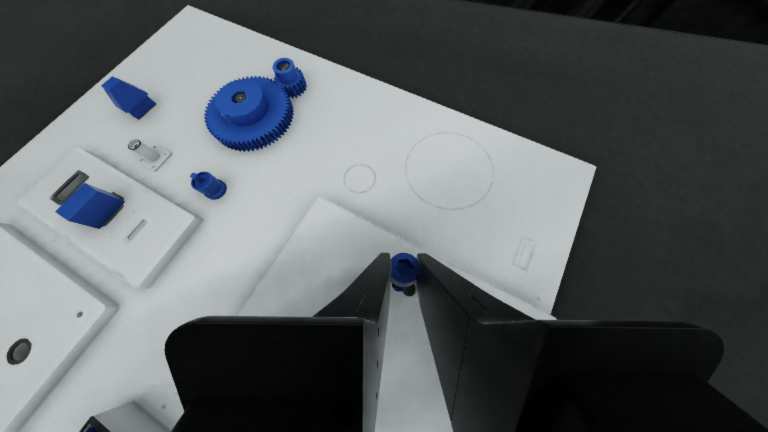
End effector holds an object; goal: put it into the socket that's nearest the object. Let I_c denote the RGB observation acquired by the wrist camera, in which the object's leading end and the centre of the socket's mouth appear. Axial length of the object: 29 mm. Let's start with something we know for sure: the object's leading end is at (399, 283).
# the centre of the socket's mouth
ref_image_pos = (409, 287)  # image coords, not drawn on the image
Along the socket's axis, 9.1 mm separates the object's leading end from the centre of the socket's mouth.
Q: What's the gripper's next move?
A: Tilt the object's tail end 3° to the left and 9° toward the bottom of the picture, pivoting on its leading end. Move the object 5.8 mm to the right and 1.6 mm toward the bottom of the picture. Then push it straight in.

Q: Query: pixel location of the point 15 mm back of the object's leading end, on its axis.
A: (401, 275)

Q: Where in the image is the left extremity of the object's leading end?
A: (391, 283)

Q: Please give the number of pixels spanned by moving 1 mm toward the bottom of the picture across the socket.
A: 1.9

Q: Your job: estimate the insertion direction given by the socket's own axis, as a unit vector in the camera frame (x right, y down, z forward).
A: [0.03, 0.33, 0.94]

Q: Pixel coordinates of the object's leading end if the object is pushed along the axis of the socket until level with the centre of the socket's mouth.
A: (398, 284)

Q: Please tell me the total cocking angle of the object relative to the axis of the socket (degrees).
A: 9°
